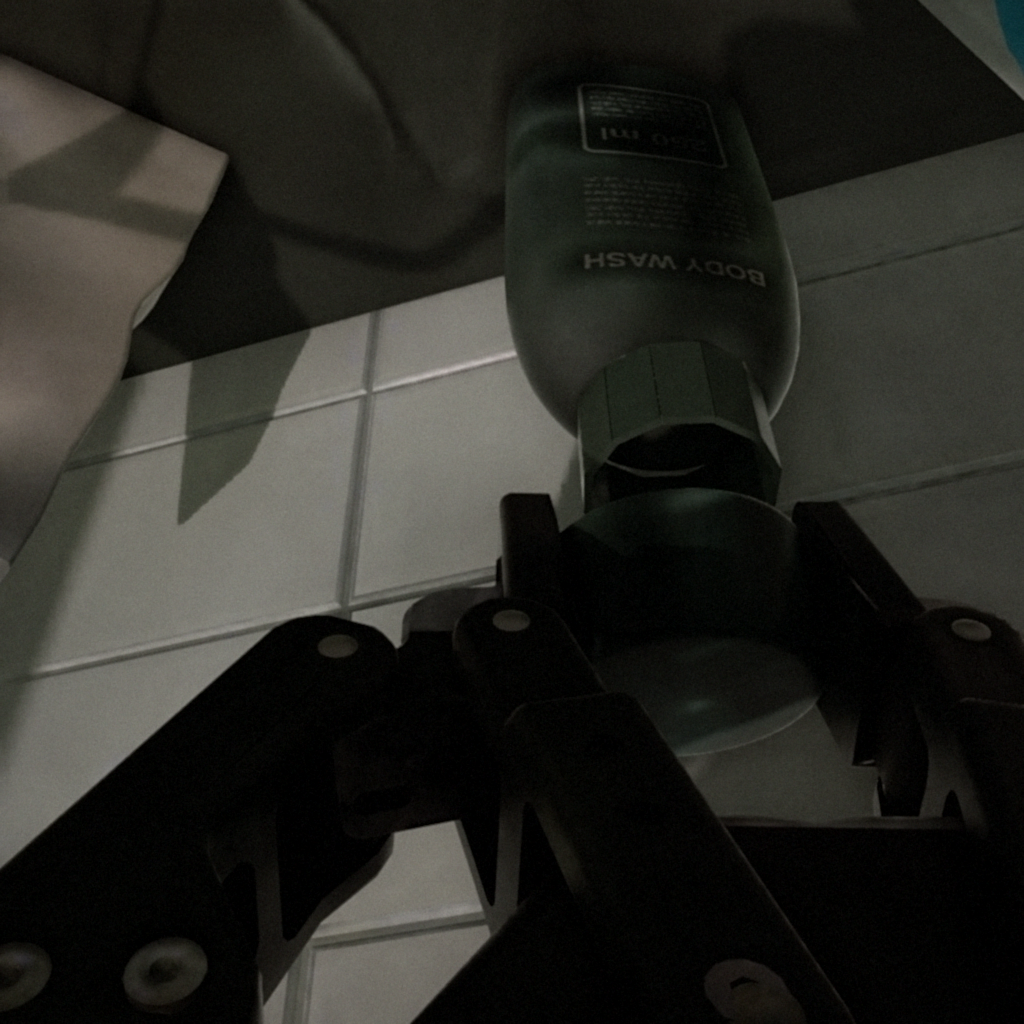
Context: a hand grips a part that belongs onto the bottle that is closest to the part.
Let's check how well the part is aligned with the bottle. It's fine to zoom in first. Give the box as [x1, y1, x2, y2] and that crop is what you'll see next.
[330, 190, 900, 760]
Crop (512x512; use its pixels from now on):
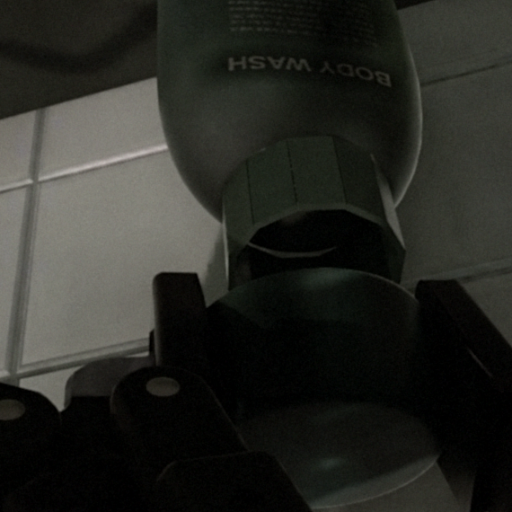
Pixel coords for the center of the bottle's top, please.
(315, 270)
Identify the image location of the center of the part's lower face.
(307, 331)
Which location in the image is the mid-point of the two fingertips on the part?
(299, 326)
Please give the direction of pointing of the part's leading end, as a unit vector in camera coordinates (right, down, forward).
[-0.02, -0.78, 0.62]
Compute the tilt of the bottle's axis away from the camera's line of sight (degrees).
44
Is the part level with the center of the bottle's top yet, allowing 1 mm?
No
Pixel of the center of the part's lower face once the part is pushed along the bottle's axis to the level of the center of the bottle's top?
(292, 235)
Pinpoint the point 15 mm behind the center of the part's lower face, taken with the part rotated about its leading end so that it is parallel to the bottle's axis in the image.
(318, 403)
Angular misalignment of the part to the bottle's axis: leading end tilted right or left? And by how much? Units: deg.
2 degrees right
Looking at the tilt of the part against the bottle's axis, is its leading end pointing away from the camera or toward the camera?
Toward
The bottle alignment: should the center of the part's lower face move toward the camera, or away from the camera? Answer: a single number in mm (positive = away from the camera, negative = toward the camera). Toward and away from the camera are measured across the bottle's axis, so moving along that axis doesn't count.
9.7
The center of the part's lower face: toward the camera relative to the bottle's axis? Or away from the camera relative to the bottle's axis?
Toward
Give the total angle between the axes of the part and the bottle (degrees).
7
